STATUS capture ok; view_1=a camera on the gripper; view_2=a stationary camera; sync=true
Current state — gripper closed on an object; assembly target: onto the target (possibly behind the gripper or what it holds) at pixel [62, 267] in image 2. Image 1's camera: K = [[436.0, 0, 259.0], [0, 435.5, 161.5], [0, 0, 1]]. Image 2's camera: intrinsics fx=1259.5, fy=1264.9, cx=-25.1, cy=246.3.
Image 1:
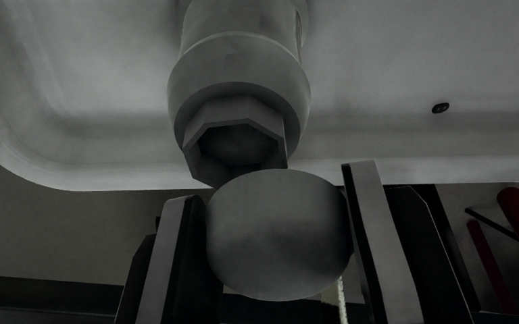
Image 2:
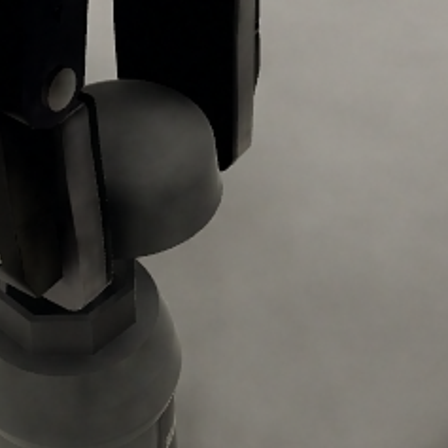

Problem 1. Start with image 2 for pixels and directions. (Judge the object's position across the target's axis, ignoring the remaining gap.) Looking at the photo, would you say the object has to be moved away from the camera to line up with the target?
No
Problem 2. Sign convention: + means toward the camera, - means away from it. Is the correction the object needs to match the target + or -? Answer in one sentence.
The correction is +.
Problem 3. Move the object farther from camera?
No
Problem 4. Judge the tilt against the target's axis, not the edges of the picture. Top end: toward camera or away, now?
away
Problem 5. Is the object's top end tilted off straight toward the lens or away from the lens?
Away from the lens, 2 degrees.
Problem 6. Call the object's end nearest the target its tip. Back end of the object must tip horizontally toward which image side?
Right
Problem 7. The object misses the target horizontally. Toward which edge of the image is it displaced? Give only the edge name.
right
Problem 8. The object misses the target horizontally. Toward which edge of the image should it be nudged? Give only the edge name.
left
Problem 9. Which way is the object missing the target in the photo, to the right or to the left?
It's missing it to the right.
